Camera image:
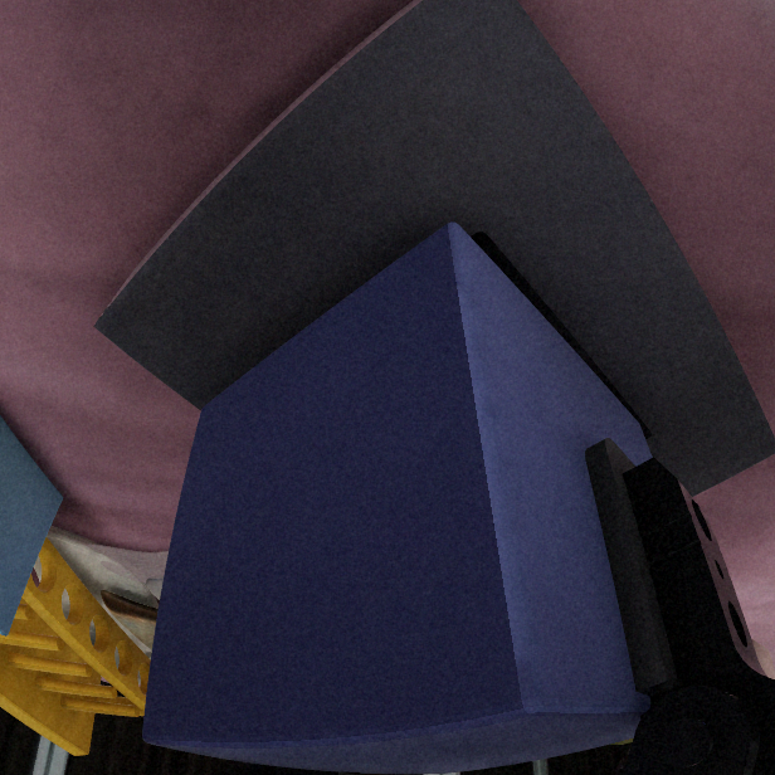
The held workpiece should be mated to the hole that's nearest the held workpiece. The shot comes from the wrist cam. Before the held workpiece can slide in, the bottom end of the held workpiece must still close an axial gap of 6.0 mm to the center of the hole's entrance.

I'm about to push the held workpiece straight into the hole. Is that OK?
Not yet. Tilt the held workpiece's tail end 4° left and 3° closer to the camera, pivoting on its leading end. Shift the held workpiece 5.3 mm right and 7.8 mm farther from the camera. Then slide it straight in.
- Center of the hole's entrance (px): [455, 423]
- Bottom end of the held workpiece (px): [431, 420]
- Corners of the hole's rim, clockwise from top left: [239, 399], [482, 228], [653, 435], [440, 534]
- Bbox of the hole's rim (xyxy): [239, 228, 653, 534]
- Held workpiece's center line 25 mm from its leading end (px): [441, 526]
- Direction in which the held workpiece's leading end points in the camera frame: [-0.10, -0.64, 0.76]
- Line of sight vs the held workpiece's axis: 51°
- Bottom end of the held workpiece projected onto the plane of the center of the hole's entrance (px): [431, 400]
